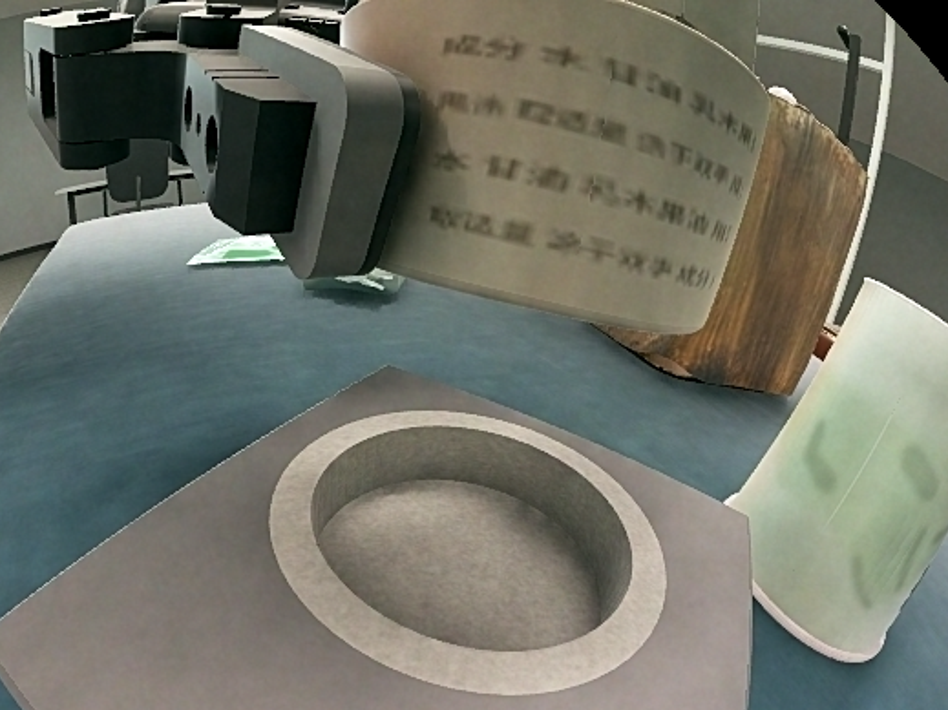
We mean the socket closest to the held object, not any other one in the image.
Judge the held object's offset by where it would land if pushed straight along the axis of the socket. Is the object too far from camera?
Yes

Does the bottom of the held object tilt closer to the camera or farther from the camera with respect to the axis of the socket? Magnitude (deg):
Closer, 0.6°

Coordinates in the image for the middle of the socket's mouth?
(478, 512)

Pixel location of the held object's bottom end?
(525, 267)

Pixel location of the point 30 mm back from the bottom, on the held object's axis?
(557, 54)

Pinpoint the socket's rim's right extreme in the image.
(632, 555)

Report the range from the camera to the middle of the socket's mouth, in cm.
8.2 cm

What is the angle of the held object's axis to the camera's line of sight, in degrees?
80.7°

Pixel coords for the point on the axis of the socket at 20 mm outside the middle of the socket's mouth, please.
(507, 402)

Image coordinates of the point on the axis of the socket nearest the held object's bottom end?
(535, 276)

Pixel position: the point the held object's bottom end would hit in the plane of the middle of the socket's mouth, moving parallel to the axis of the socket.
(474, 493)
